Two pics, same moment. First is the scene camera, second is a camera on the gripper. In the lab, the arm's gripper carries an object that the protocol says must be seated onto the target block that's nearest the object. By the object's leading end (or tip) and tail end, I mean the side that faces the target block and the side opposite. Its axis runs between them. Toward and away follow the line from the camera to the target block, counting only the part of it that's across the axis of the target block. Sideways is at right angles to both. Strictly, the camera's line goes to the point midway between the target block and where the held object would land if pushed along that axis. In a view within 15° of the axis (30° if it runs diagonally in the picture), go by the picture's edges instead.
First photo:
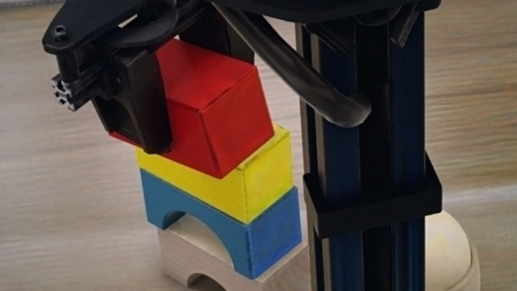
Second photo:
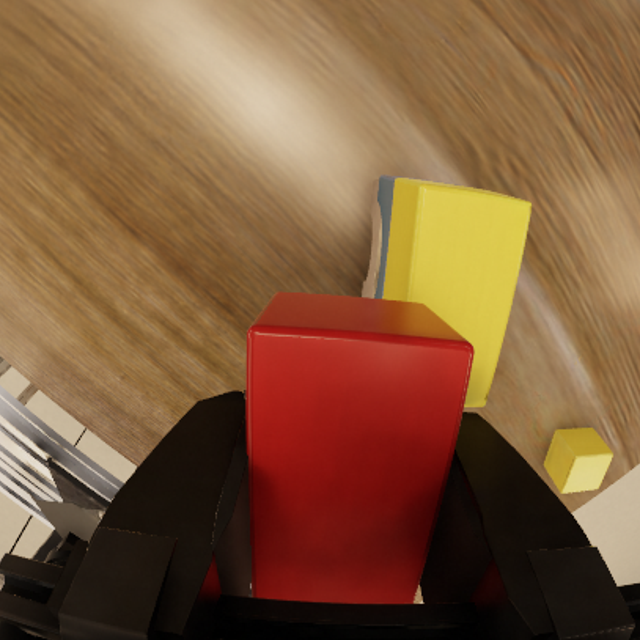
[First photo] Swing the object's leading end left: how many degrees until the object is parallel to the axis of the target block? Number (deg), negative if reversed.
8.2
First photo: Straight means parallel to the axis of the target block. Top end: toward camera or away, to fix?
toward
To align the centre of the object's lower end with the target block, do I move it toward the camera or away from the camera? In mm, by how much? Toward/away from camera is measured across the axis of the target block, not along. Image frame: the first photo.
38 mm away
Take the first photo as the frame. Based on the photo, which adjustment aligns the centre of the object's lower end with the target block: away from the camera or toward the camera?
away
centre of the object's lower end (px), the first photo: (191, 135)
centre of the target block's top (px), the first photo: (210, 120)
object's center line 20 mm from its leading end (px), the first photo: (178, 91)
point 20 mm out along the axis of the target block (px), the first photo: (205, 80)
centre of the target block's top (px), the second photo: (461, 309)
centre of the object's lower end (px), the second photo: (338, 435)
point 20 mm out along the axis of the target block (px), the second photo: (489, 341)
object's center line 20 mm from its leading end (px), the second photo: (341, 487)
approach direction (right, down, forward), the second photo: [-0.05, -0.54, 0.84]
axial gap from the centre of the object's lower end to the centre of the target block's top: 24 mm
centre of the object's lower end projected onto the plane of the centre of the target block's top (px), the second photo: (332, 382)
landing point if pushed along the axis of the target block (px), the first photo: (197, 184)
